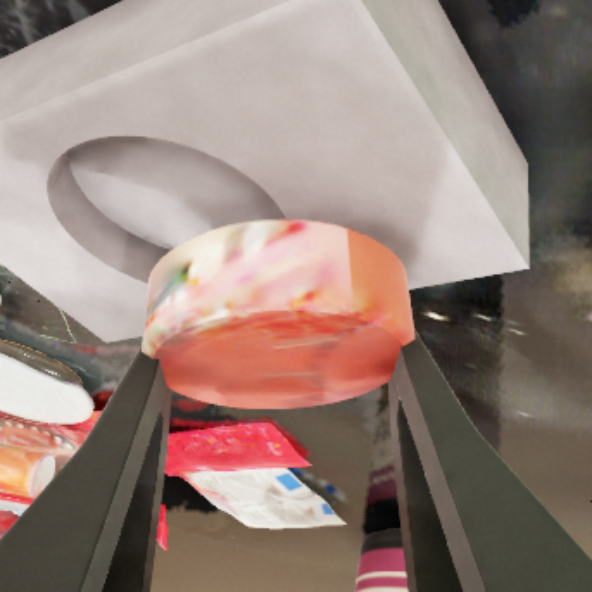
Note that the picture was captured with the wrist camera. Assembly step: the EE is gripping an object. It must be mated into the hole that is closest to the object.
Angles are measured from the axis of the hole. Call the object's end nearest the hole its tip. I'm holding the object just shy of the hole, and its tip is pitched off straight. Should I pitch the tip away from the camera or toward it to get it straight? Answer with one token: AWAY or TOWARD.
AWAY
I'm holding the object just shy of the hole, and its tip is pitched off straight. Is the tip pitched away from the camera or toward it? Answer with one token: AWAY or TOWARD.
TOWARD
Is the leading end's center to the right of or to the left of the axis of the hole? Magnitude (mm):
right, 26 mm
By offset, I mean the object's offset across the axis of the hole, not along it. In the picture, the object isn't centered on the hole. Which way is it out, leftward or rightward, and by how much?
Rightward, 26 mm
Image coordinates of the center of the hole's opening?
[169, 224]
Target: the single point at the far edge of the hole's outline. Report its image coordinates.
[156, 286]
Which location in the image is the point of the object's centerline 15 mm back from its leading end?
[280, 351]
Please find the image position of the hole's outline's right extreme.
[289, 261]
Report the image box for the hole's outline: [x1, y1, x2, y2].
[47, 136, 292, 295]
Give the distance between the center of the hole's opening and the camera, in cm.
16.7 cm
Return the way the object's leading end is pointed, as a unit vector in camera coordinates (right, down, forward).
[-0.05, -0.80, 0.60]
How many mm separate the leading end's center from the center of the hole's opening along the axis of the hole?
9 mm
